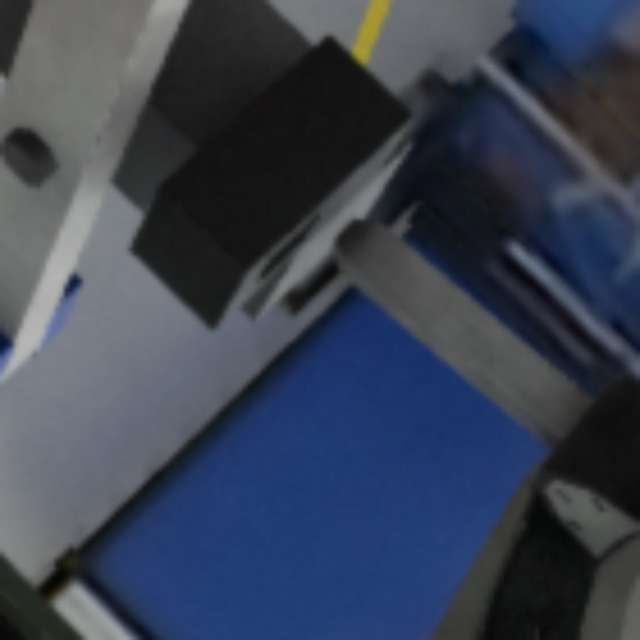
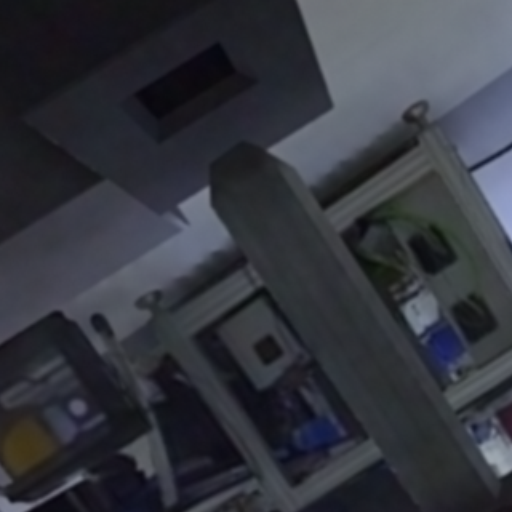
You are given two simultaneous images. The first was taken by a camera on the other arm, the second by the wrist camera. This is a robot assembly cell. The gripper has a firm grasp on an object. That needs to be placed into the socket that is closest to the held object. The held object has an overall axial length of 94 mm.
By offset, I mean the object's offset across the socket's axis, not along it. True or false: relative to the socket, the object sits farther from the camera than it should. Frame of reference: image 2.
True
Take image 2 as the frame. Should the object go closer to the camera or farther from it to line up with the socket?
Closer
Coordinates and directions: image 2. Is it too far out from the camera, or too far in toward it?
Too far out from the camera, 9 mm.
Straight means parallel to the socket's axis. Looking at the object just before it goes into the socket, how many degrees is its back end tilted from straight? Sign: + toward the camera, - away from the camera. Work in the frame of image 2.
-4°
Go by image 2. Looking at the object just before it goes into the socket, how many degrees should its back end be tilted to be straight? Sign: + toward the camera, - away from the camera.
+4°
